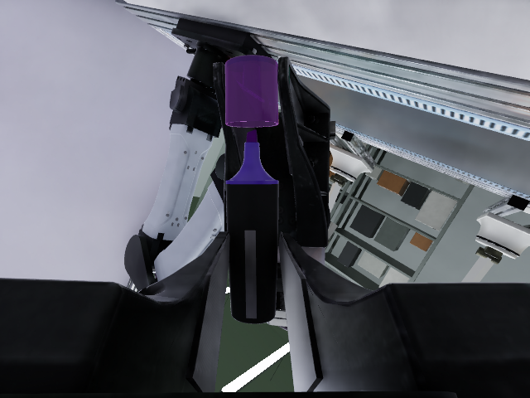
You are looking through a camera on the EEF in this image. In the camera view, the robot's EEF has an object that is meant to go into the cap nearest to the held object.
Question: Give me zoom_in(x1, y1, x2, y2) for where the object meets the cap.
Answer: zoom_in(210, 100, 310, 200)
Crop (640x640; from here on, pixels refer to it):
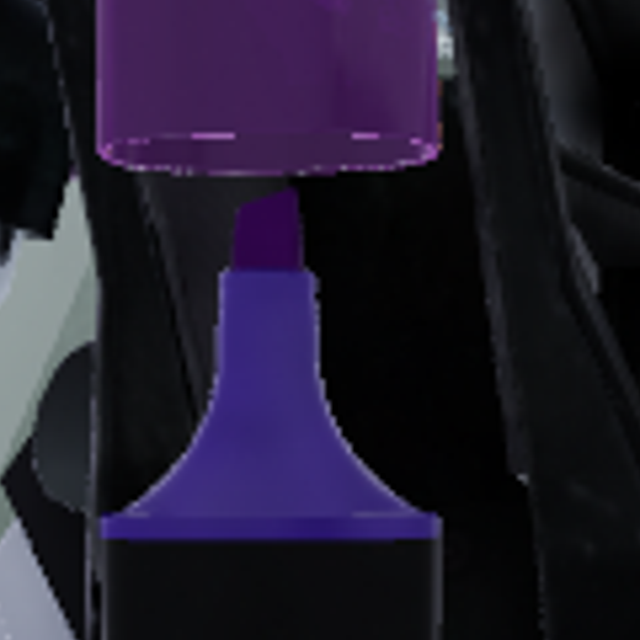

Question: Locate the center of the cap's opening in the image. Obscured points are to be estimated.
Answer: (268, 154)

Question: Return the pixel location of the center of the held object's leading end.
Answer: (268, 189)

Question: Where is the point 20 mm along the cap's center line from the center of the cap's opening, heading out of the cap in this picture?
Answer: (270, 409)

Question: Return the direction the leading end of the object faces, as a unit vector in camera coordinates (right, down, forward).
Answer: [0.00, -1.00, -0.09]

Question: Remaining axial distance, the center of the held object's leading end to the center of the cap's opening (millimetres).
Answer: 2.4 mm

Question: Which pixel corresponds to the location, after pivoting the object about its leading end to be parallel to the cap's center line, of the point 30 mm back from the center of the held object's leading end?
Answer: (271, 565)

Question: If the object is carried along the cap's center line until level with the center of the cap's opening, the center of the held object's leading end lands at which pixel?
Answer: (268, 158)

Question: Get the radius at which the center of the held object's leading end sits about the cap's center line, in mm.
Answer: 1.5 mm

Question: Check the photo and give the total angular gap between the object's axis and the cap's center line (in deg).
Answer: 1 degree
